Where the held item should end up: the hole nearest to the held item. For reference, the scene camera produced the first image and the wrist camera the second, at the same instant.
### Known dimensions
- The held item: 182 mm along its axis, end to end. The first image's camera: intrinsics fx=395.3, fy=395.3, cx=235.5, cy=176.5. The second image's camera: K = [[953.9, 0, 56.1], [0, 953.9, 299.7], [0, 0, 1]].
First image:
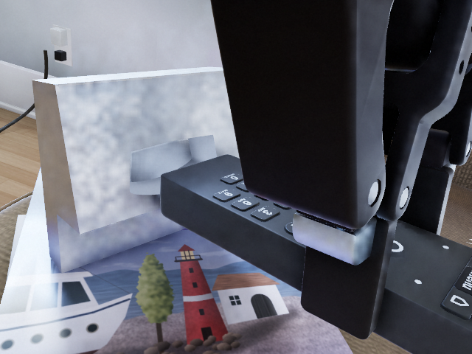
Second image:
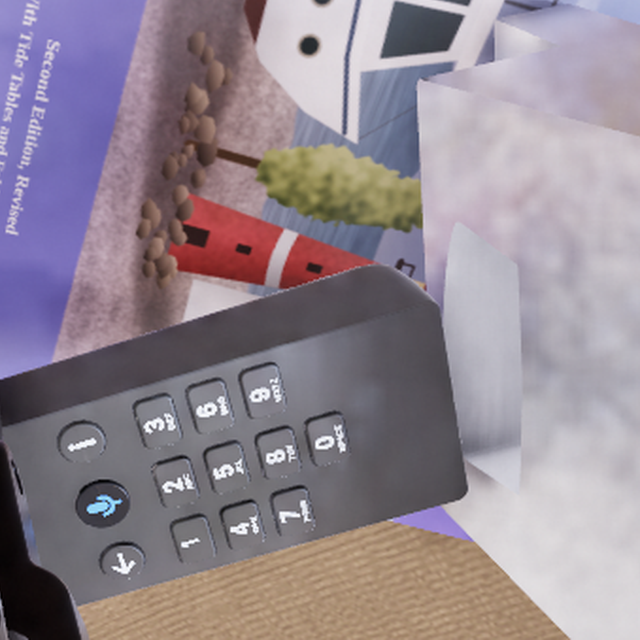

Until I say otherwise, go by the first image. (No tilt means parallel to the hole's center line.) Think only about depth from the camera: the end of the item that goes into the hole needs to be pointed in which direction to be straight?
Away from the camera

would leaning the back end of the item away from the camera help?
no

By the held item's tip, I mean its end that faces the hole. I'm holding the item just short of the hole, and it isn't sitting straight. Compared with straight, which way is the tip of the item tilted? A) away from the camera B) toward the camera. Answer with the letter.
B

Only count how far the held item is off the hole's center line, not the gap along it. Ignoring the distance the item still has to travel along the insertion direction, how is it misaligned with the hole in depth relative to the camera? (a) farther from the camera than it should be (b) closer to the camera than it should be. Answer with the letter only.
a

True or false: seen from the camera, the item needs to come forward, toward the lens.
True

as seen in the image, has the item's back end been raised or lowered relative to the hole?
it's been lowered.

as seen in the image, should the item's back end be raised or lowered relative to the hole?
it should be raised.

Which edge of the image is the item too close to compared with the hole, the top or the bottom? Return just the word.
bottom
